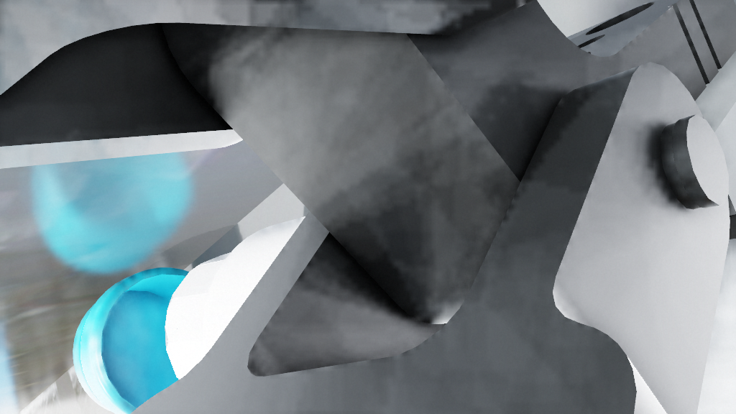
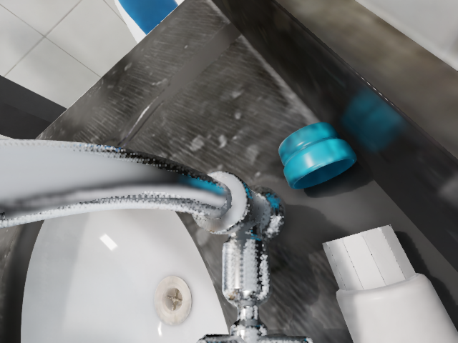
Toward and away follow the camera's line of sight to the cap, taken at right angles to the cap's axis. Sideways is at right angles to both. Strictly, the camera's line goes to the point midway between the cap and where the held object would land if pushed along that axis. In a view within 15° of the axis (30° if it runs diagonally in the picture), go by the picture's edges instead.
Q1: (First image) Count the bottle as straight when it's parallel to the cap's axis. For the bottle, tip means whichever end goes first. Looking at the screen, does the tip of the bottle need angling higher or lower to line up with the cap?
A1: Lower
